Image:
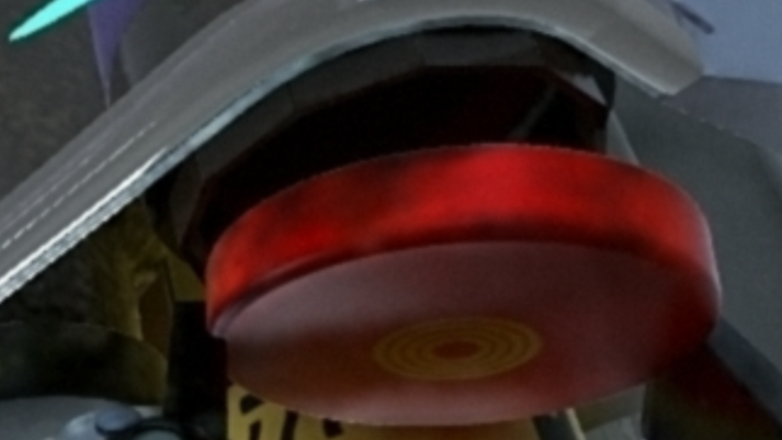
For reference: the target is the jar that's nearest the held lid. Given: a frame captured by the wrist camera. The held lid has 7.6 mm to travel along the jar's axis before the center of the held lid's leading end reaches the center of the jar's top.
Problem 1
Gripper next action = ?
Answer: Swing the held lid's back end 12° right, pivoting on its leading end. Move the held lid 0.36 cm left and 0.69 cm toward the camera. Then push it straight on.
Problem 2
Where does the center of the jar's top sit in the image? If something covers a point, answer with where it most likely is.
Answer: [396, 210]
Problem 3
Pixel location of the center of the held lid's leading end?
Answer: [448, 272]
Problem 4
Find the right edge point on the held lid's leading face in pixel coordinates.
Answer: [708, 238]
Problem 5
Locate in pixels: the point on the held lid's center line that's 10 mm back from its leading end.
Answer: [455, 343]
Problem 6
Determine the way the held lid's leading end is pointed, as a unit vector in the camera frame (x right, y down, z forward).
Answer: [0.01, -0.88, 0.47]
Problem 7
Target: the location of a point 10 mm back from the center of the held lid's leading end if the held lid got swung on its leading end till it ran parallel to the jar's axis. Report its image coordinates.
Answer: [472, 339]
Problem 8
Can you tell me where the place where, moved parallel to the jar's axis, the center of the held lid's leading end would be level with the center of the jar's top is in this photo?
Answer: [430, 224]
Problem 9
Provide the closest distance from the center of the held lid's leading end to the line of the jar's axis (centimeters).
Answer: 0.78 cm
